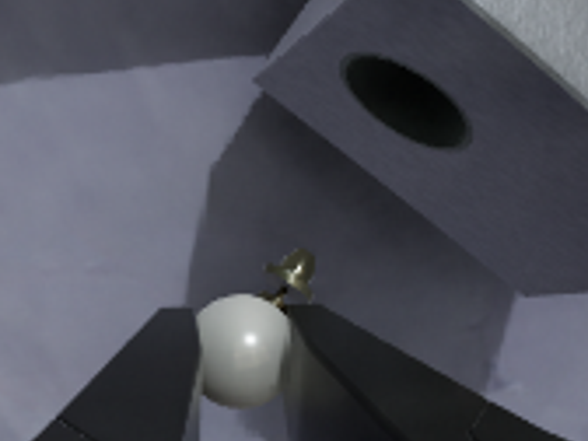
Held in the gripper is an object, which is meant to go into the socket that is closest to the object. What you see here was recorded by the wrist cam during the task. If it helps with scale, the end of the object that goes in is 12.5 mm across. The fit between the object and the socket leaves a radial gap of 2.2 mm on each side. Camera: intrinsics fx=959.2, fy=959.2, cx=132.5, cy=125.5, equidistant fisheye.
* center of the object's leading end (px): (308, 252)
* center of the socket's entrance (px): (405, 103)
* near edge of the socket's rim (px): (422, 76)
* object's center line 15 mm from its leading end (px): (236, 359)
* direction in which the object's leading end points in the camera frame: [0.58, -0.77, 0.26]
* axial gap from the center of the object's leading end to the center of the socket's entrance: 21.3 mm
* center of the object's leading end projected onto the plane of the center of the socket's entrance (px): (399, 111)
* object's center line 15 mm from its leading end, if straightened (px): (236, 359)

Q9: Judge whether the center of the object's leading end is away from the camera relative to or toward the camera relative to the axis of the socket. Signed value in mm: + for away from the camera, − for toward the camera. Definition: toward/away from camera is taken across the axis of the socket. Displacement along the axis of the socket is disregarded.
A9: 2.7
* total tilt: 0°
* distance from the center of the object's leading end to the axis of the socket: 2.7 mm
